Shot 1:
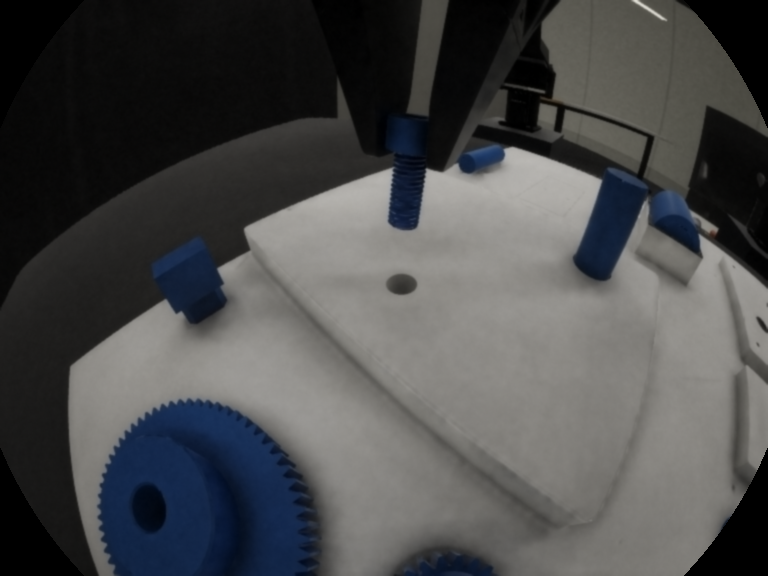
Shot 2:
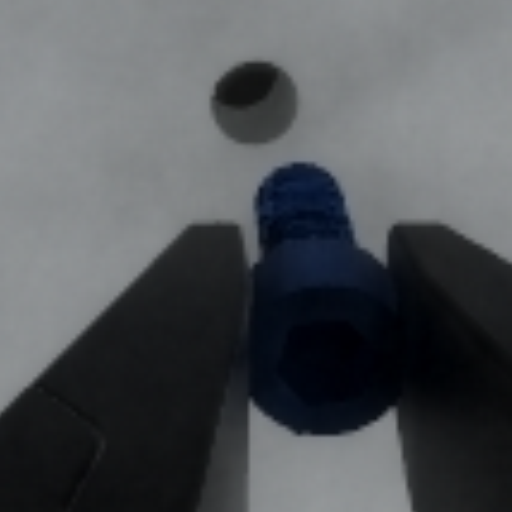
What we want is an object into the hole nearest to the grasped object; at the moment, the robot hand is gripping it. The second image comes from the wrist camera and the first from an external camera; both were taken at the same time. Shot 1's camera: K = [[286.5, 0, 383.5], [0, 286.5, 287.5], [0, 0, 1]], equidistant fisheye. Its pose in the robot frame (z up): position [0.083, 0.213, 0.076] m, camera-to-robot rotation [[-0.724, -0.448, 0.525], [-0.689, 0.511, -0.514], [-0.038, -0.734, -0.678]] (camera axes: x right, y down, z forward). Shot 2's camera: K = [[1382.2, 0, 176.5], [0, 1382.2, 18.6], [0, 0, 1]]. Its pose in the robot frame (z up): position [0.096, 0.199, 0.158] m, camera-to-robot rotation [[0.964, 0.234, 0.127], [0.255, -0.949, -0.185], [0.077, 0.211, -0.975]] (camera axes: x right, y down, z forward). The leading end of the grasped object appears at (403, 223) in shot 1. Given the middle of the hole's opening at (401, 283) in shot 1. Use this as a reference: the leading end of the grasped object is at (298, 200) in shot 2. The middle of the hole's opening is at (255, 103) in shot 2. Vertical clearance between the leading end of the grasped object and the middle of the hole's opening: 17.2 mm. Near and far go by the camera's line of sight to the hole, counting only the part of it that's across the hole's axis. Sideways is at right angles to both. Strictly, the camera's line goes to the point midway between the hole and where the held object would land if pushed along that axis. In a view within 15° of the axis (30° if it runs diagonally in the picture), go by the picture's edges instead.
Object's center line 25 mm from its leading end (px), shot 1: (413, 130)
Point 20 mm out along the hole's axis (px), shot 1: (401, 223)
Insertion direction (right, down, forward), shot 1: [0.04, 0.73, 0.68]
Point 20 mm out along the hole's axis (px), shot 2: (284, 164)
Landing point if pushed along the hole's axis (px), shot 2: (271, 144)
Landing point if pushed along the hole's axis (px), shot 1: (402, 272)

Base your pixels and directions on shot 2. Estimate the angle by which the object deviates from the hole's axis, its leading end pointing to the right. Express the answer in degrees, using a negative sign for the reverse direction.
6.2

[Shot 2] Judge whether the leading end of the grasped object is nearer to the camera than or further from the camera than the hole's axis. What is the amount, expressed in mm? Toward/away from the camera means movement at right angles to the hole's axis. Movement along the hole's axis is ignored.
Further, 4.8 mm

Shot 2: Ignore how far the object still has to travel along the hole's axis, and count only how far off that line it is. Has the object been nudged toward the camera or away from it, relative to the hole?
Away from it

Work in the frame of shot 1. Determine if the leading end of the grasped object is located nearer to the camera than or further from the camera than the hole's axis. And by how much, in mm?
Further, 4.8 mm

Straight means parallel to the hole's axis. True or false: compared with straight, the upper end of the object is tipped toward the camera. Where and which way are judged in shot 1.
False

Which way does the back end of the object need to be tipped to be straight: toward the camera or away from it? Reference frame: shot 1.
The back end needs to be tipped toward the camera.
